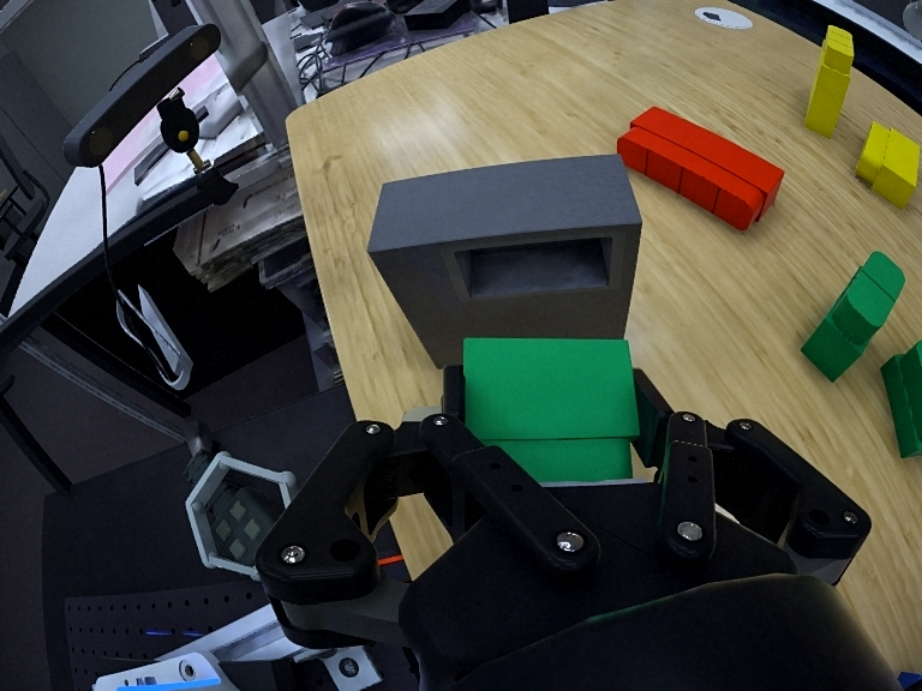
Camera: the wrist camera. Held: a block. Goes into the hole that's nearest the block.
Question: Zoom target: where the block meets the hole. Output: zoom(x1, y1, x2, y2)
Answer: zoom(280, 130, 710, 560)
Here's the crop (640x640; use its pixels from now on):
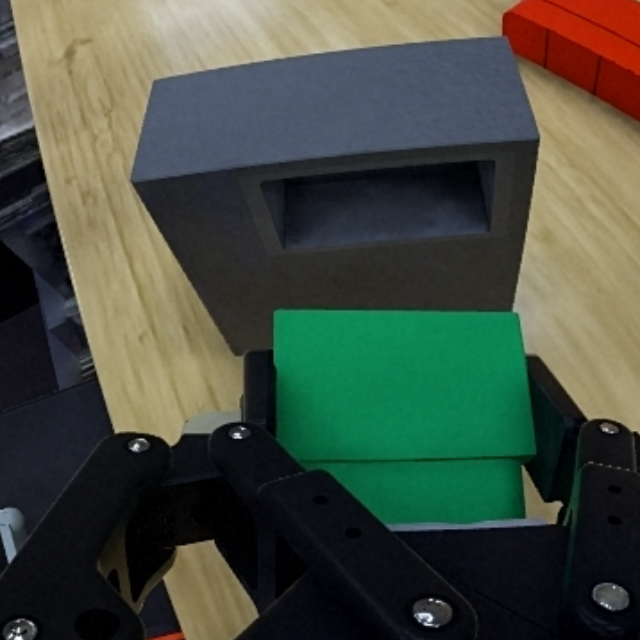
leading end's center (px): [391, 336]
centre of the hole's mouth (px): [381, 207]
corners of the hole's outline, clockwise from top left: [258, 181], [495, 159], [490, 232], [282, 250]
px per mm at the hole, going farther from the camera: 2.2
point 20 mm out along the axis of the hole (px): [385, 264]
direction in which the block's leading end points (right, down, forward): [0.01, -0.90, 0.43]
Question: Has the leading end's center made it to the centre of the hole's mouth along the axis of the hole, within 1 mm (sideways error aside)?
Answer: no
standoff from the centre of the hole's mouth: 37.0 mm
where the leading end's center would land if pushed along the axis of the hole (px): [384, 226]
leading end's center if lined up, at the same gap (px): [389, 319]
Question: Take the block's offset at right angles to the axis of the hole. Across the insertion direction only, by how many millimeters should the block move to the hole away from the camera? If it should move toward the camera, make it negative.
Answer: -9.3 mm
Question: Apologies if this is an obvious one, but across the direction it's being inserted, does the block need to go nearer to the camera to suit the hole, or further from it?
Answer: nearer
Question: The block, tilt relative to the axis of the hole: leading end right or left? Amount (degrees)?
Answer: left, 1°
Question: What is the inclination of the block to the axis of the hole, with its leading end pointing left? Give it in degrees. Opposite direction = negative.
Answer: 1
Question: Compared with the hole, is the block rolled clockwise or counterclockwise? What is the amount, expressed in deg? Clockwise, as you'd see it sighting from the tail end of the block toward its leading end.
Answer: clockwise, 13°
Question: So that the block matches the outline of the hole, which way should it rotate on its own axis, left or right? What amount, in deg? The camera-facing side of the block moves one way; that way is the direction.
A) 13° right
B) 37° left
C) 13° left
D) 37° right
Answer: C
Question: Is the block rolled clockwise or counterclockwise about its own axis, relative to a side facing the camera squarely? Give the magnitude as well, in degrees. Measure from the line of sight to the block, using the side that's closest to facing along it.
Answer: clockwise, 12°
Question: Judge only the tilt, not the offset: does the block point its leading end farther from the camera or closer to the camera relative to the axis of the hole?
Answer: closer
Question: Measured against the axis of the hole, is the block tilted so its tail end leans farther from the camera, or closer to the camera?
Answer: farther
